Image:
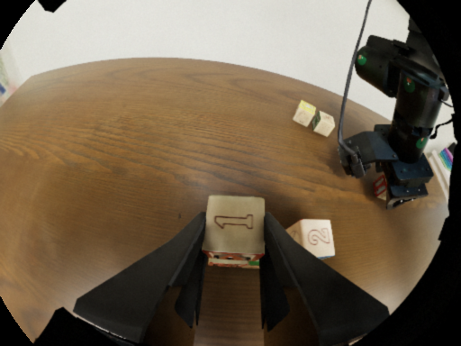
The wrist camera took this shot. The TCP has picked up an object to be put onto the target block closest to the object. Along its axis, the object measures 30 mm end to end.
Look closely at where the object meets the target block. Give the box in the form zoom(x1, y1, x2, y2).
zoom(190, 180, 290, 280)
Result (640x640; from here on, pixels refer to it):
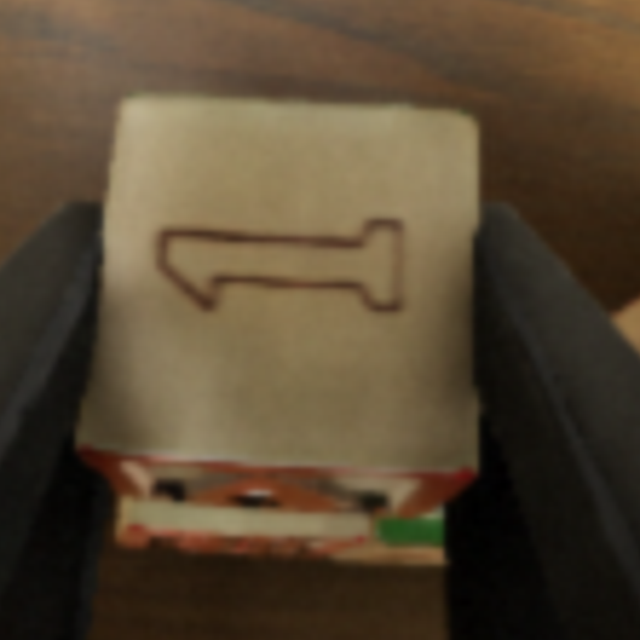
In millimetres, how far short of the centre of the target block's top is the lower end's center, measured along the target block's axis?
Hard to tell from nearly end-on: about 17 to 33 mm. A side view would settle it.
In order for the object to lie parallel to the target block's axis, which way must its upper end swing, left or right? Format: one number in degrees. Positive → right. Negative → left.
10
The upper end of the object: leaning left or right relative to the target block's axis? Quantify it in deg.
Left, 10 deg
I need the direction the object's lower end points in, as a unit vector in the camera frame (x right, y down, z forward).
[0.00, 0.55, 0.83]
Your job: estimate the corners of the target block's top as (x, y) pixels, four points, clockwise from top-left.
x=148, y=293, x=370, y=312, x=368, y=542, x=130, y=530
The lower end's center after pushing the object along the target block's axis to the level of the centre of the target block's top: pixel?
x=238, y=418
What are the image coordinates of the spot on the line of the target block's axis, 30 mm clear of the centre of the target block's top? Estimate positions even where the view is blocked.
x=304, y=366
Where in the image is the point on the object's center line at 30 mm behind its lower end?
x=289, y=274
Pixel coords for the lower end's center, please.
x=283, y=364
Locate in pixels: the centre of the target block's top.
x=256, y=419
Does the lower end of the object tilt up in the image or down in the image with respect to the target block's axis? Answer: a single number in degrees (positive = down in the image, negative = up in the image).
0
